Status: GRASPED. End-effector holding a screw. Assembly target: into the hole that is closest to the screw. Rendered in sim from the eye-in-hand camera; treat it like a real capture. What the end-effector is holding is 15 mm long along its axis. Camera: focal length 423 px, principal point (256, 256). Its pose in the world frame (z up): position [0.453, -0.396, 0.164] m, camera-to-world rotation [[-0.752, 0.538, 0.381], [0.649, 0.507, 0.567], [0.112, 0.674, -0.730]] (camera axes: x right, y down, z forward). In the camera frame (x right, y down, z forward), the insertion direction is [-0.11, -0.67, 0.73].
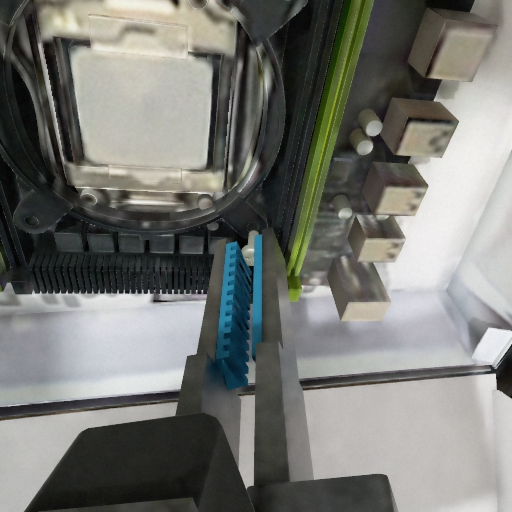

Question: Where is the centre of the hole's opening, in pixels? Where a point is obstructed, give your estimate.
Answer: (252, 227)
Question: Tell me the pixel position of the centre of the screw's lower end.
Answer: (253, 233)
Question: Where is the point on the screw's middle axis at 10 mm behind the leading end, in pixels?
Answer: (252, 249)
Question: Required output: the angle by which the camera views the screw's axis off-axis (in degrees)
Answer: 35
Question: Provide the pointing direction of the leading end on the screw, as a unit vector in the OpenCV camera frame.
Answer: [0.04, -0.62, 0.79]
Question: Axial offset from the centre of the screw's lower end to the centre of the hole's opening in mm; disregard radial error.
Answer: 1.5 mm
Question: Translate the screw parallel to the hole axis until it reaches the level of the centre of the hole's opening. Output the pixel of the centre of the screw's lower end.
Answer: (253, 231)
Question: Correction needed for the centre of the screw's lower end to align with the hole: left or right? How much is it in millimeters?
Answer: 0.1 mm left
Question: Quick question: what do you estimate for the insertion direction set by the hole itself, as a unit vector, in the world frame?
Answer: [0.00, 0.00, -1.00]
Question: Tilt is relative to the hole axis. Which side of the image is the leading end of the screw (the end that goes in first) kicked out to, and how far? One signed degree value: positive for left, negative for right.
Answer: -8°
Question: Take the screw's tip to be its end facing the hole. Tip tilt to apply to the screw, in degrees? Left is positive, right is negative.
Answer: +8°
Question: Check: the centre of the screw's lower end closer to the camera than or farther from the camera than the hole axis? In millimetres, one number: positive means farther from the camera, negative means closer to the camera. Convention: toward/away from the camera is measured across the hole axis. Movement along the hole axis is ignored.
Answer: 1.9
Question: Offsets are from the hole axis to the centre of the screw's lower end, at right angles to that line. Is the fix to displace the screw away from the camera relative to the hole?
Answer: No
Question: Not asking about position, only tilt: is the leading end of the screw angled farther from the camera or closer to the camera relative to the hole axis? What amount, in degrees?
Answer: 6 deg farther
